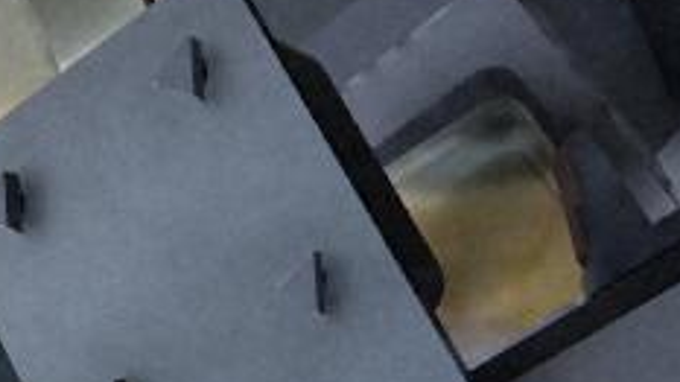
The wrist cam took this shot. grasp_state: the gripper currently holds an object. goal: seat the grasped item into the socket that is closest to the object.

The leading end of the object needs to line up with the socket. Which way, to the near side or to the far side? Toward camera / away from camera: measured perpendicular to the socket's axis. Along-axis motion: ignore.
Near side
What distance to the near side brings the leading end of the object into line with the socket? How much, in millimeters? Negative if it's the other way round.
2.3
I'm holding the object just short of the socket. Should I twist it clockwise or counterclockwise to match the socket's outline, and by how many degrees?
Counterclockwise, 4 degrees.
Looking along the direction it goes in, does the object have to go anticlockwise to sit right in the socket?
Yes
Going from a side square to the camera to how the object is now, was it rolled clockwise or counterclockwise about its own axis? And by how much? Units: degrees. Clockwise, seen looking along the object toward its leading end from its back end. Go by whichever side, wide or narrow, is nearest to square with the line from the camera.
19° counterclockwise
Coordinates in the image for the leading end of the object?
(476, 217)
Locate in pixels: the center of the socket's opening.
(474, 193)
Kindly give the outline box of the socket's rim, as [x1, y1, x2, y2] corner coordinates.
[323, 52, 620, 315]
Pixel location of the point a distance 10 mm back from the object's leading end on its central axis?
(484, 248)
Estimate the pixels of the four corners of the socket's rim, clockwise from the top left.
(323, 185), (499, 52), (620, 201), (452, 315)
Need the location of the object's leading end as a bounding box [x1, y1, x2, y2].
[331, 81, 616, 336]
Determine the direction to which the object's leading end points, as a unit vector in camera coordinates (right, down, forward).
[-0.06, -0.51, 0.86]
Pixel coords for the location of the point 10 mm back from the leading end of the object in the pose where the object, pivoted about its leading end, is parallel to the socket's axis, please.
(486, 250)
